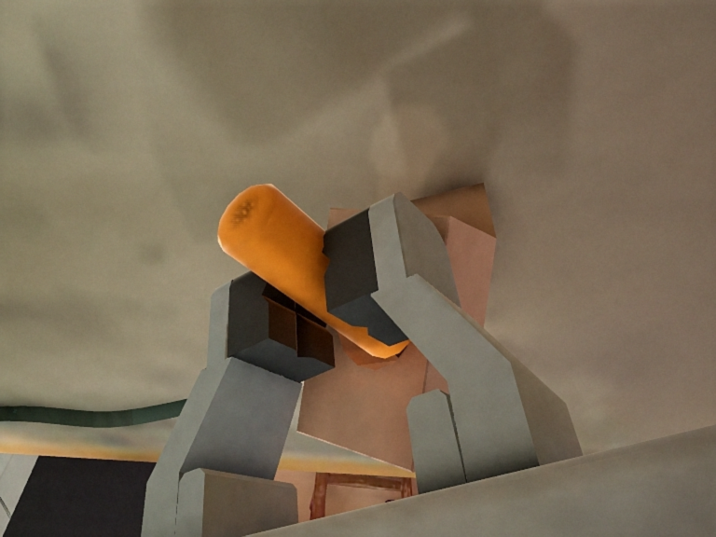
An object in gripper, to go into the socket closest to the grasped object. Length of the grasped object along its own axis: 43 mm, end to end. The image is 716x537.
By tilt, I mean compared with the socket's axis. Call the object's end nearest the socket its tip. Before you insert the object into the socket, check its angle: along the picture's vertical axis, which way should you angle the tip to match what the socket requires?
Up
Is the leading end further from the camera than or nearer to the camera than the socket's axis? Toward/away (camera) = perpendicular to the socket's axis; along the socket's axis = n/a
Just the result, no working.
nearer
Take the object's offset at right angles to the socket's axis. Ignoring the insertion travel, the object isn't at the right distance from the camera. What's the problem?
It's too close to the camera.
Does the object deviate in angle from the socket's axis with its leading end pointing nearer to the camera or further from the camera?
nearer
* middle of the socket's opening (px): (372, 327)
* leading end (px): (393, 331)
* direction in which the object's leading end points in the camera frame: [0.58, 0.50, 0.64]
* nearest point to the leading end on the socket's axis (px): (366, 327)
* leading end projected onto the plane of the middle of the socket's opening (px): (398, 331)
